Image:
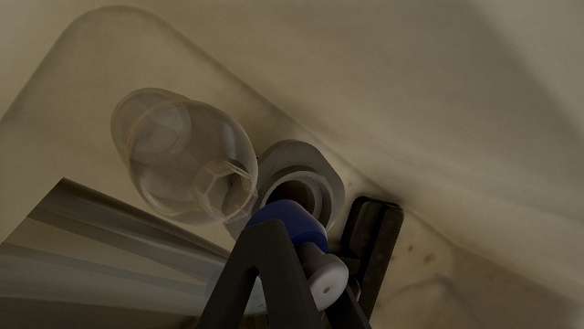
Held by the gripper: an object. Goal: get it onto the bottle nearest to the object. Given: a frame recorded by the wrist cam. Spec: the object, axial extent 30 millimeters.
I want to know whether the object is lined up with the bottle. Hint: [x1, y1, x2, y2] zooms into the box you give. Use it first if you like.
[190, 149, 370, 329]
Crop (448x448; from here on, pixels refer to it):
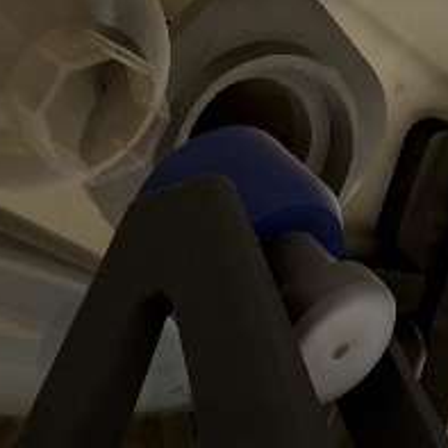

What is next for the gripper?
Swing the object's back end 6.8° left and 14.4° up in the image, pivoting on its leading end. Move the object 8.8 mm left and 9.4 mm up in the image. Then guide it straight on.

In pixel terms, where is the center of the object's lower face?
(209, 208)

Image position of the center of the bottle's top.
(105, 117)

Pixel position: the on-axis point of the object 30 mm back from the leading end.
(340, 351)

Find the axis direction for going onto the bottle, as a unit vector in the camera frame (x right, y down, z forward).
[-0.45, -0.22, 0.86]

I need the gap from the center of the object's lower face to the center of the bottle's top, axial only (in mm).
17.4 mm

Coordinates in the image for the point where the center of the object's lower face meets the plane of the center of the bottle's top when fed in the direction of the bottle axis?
(162, 167)

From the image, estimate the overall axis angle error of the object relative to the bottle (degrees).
16.0°
